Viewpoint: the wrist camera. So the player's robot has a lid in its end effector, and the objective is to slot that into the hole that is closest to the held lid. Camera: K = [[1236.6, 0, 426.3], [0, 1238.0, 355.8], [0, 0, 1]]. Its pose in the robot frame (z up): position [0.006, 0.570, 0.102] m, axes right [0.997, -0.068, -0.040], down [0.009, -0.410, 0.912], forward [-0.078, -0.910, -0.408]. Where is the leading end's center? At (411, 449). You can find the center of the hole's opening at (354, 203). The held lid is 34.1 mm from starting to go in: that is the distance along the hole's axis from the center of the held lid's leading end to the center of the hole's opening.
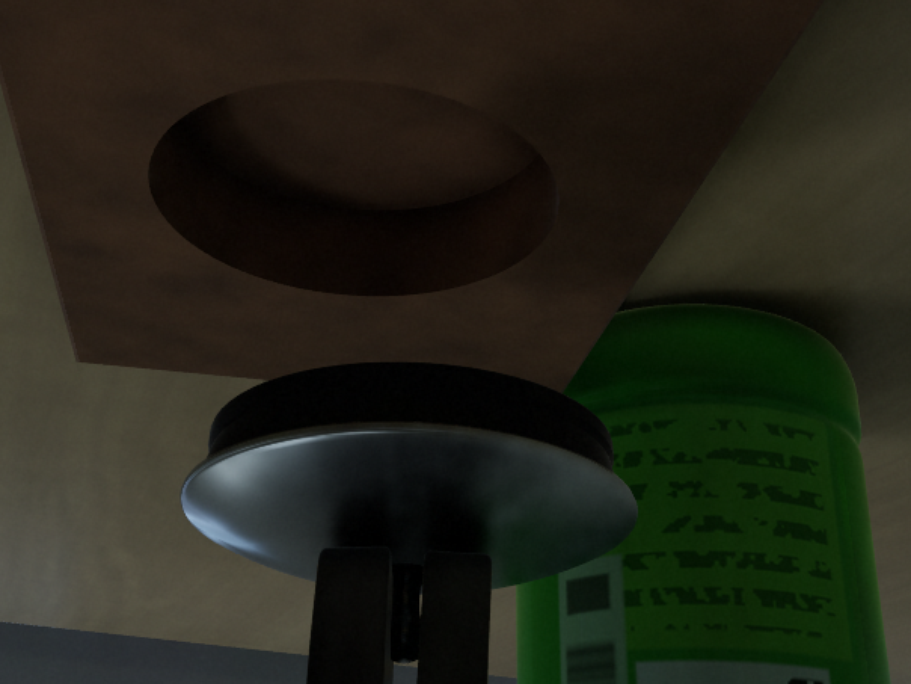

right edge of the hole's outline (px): (556, 217)
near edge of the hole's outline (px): (356, 80)
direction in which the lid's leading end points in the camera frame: [0.03, -0.89, 0.45]
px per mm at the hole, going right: 7.8
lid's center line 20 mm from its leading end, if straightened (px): (403, 623)
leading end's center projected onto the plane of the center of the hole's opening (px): (423, 195)
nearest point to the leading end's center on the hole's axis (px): (336, 454)

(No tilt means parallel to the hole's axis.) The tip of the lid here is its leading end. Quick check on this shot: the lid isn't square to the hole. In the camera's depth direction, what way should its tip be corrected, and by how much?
Toward the camera, 2.6°

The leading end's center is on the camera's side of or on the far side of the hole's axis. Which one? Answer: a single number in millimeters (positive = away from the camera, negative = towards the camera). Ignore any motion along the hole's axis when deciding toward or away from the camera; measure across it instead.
-3

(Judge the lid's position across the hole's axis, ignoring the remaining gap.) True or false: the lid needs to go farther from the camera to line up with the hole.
True

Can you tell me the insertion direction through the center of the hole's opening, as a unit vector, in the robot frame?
[0.00, 0.00, -1.00]

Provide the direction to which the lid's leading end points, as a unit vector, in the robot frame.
[-0.01, -0.04, -1.00]

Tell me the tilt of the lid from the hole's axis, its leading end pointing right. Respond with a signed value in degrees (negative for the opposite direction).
-0.4

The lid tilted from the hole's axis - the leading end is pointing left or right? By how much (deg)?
left, 0.4 deg

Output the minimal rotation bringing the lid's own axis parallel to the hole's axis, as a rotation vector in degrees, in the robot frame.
[3, -1, 0]

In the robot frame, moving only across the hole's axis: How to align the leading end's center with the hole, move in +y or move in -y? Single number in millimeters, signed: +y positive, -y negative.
-2
